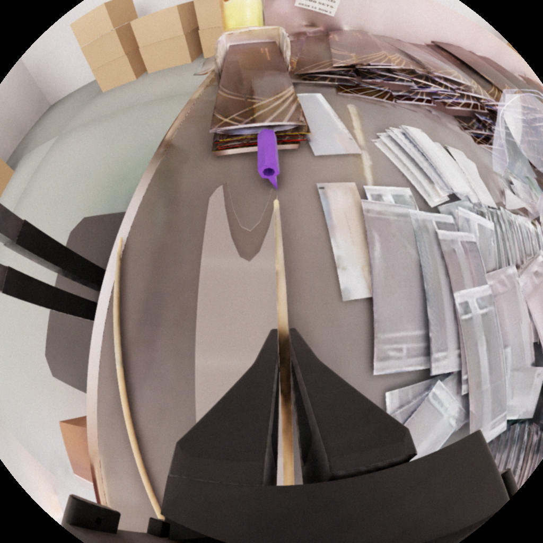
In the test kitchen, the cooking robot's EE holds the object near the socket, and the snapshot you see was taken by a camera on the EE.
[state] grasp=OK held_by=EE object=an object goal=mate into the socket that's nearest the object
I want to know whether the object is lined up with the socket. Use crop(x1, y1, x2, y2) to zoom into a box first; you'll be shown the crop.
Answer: crop(210, 150, 310, 250)
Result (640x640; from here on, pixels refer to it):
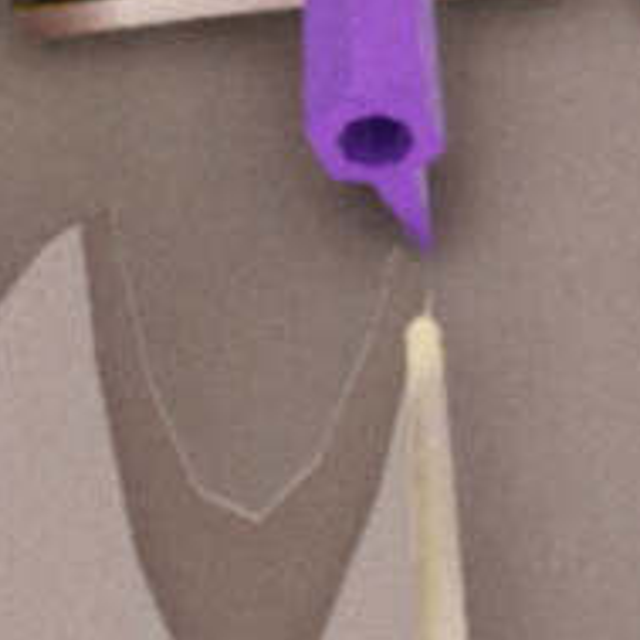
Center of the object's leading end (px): [422, 323]
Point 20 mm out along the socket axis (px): [382, 280]
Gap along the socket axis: 25 mm
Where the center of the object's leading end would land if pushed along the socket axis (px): [411, 149]
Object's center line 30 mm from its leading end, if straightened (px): [439, 584]
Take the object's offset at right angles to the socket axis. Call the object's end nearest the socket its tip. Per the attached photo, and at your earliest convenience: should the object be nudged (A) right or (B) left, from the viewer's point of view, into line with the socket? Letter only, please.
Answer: B
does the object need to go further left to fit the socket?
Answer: yes
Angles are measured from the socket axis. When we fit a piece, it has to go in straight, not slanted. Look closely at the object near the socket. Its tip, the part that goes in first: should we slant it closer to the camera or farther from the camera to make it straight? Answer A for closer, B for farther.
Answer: A
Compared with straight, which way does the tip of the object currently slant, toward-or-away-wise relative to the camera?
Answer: Away from the camera
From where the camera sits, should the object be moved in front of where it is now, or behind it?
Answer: in front
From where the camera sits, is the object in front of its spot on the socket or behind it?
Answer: behind
